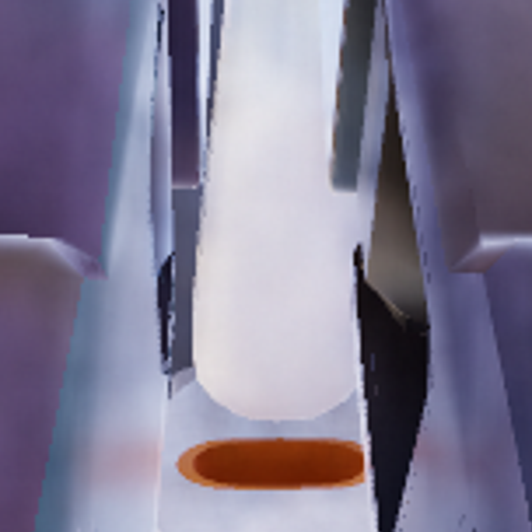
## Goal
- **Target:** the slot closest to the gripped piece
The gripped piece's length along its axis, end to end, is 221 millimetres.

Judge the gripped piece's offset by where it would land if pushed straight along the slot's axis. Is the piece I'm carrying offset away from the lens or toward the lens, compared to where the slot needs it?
It's offset away from the lens.
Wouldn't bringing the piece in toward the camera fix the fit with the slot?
Yes
